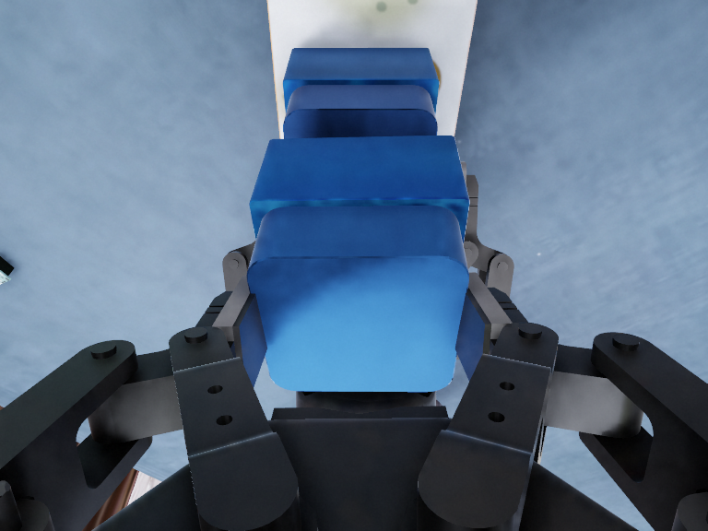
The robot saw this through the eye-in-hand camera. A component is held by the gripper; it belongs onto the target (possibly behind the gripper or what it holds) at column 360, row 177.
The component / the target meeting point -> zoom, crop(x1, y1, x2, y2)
crop(230, 60, 590, 420)
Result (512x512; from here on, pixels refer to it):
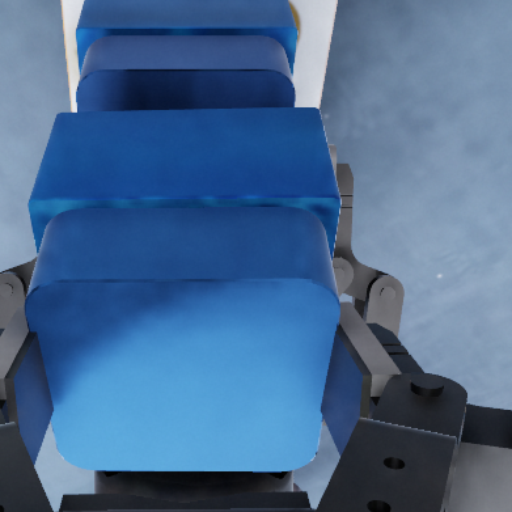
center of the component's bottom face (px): (189,218)
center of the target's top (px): (185,167)
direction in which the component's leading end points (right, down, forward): [0.03, -0.67, 0.74]
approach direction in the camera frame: [0.01, -0.66, 0.75]
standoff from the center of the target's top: 20.7 mm
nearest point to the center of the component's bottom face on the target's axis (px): (185,209)
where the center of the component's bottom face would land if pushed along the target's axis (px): (189,176)

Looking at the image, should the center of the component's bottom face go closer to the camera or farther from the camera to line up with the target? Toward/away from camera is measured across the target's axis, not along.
closer

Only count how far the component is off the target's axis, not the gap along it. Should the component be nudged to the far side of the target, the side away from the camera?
No

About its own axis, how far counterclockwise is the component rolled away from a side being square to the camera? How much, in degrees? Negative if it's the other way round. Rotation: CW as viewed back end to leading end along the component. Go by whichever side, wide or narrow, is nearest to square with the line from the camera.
2.5

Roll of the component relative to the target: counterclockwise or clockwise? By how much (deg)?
counterclockwise, 1.5°

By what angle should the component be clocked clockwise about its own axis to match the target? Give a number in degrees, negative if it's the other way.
1.5

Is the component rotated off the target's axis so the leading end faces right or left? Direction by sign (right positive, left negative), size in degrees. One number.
1.1

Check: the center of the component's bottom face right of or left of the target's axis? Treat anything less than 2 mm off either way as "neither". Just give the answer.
neither
